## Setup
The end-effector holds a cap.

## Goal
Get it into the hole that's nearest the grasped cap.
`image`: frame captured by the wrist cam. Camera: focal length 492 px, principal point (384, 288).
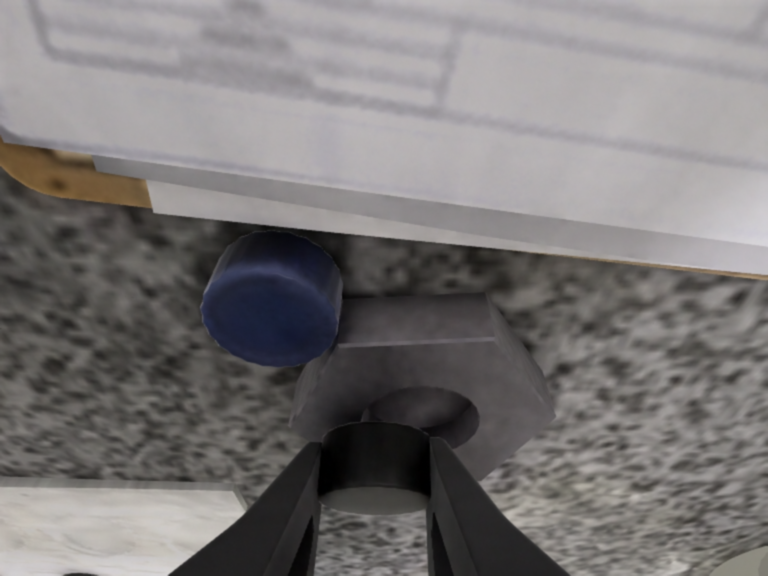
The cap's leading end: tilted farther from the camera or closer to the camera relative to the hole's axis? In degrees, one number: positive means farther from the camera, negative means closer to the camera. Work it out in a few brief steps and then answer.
Leading end at (377, 440)
10 mm back along its center line: (375, 487)
If it were straight, that would be at (376, 482)
The difference has a component of 5.6 px farther from the camera
At about 2.45 px/mm, that's 5.6 / 2.45 = 2.3 mm
Its back end leans asin(2.3 / 10) = 13° that way, so its leading end points closer to the camera
=> -13
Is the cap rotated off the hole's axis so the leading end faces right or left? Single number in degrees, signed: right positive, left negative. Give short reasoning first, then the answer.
Leading end at (377, 440)
10 mm back along its center line: (375, 487)
If it were straight, that would be at (376, 482)
The difference has a component of 0.6 px left
At about 4.76 px/mm, that's 0.6 / 4.76 = 0.1 mm
Its back end leans asin(0.1 / 10) = 1° that way, so its leading end points right
=> 1
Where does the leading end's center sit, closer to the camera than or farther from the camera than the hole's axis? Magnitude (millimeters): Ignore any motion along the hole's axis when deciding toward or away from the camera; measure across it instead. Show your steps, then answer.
Leading end at (377, 440), hole at (420, 423)
Gap along the axis ≈ 3.6 mm
Pushed straight in, it lands at (377, 427)
Its miss has a component of 3.4 px farther from the camera
Scale that way ≈ 2.58 px/mm
Offset = 3.4 / 2.58 = 1.3 mm
=> farther, 1.3 mm
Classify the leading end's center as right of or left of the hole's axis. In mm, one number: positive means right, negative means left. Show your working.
Leading end at (377, 440), hole at (420, 423)
Gap along the axis ≈ 3.6 mm
Pushed straight in, it lands at (377, 427)
Its miss has a component of 42.4 px left
Scale that way ≈ 4.38 px/mm
Offset = 42.4 / 4.38 = 9.7 mm
=> -9.7
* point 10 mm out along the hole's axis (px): (422, 463)
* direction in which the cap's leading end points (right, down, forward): [0.02, -0.80, 0.60]
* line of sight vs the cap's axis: 70°
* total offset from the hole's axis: 9.8 mm
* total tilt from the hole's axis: 13°
